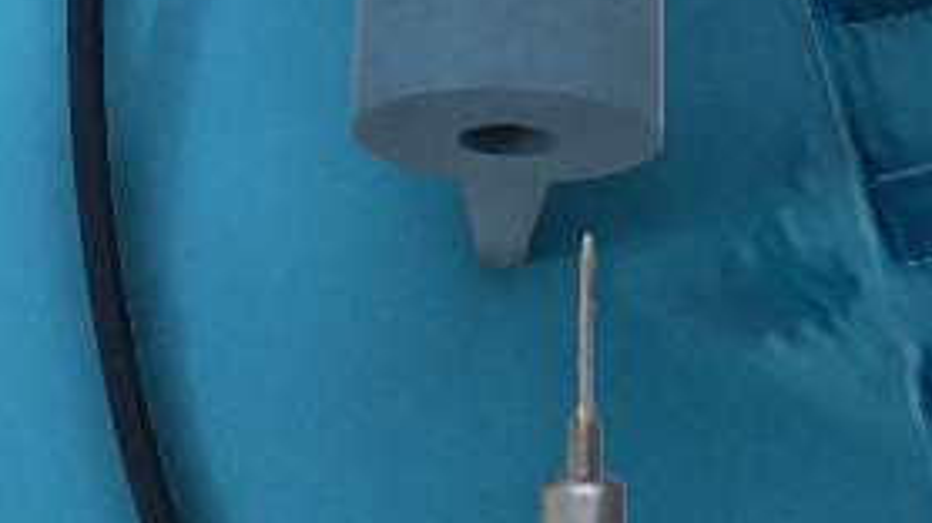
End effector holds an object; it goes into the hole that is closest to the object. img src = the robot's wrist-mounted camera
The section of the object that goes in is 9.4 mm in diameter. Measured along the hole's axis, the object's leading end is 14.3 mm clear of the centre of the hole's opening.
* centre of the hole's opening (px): [508, 141]
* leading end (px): [588, 232]
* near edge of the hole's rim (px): [507, 124]
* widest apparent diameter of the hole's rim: 102 px
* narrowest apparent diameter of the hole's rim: 31 px
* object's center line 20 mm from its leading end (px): [584, 416]
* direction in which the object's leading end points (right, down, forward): [0.01, -1.00, 0.09]
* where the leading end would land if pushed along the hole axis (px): [589, 108]
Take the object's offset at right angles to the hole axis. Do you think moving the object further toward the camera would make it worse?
Yes
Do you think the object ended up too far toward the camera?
Yes
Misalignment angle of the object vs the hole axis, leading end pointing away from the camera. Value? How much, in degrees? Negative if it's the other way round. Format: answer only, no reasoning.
-8
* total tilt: 8°
